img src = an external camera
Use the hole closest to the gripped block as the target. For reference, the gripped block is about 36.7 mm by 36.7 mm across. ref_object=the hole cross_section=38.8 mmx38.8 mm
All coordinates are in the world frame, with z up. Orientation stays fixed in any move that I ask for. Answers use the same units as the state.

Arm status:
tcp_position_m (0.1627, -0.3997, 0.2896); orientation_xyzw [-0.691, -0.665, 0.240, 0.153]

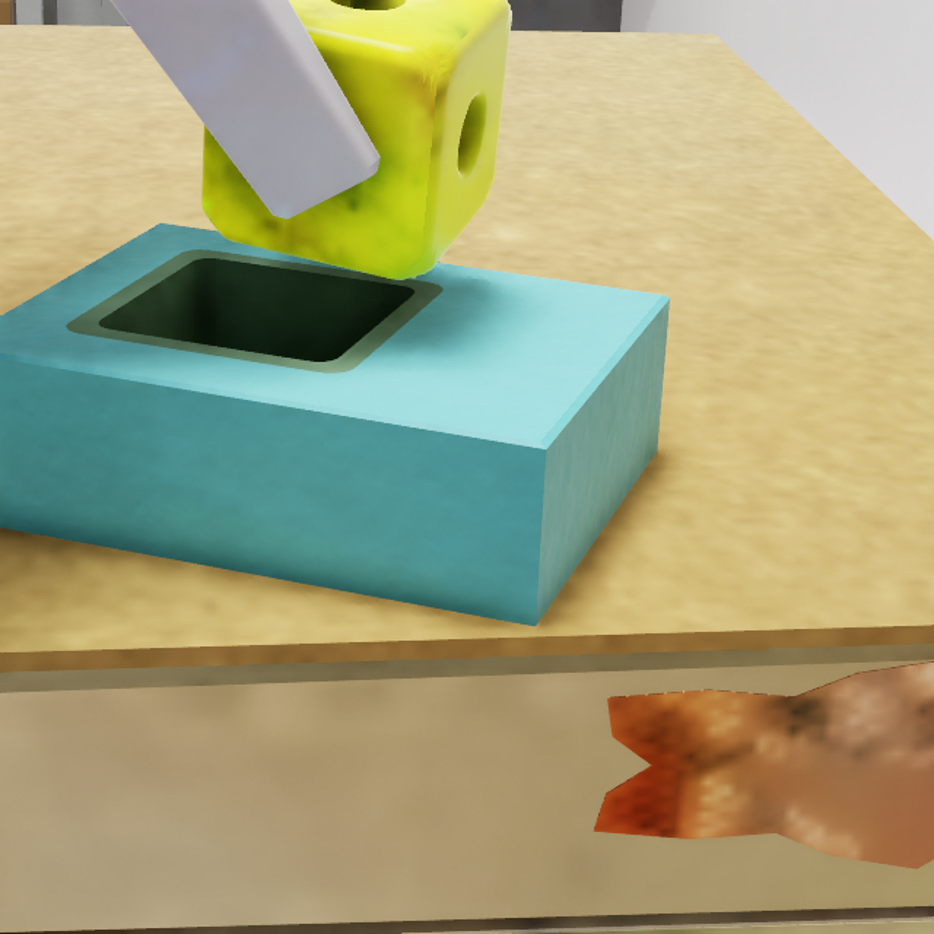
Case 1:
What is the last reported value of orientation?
[-0.691, -0.665, 0.240, 0.153]
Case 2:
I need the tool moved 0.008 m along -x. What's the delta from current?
(-0.0080, 0.0000, 0.0000)
